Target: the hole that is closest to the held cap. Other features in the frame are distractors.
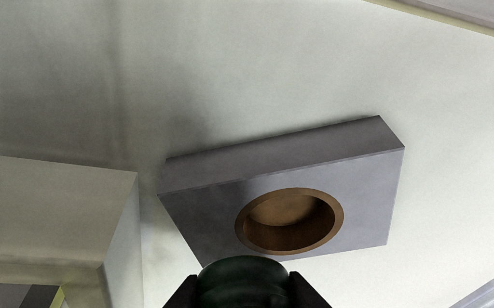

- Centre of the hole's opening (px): [288, 225]
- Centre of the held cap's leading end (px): [242, 279]
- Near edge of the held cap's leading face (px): [236, 254]
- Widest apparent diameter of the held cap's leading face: 92 px
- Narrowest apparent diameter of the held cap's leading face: 46 px
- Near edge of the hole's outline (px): [288, 194]
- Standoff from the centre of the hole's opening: 14 mm
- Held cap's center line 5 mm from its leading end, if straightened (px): [243, 293]
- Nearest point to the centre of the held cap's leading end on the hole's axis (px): [295, 259]
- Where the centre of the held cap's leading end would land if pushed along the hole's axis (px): [241, 245]
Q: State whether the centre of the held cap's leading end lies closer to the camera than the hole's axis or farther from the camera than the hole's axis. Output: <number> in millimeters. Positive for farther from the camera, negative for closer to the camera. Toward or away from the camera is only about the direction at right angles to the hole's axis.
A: 10
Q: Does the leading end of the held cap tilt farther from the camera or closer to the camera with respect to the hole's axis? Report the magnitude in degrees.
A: 0 degrees
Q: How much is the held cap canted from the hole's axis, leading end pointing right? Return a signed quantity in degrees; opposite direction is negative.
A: 0
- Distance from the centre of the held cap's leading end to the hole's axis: 22 mm
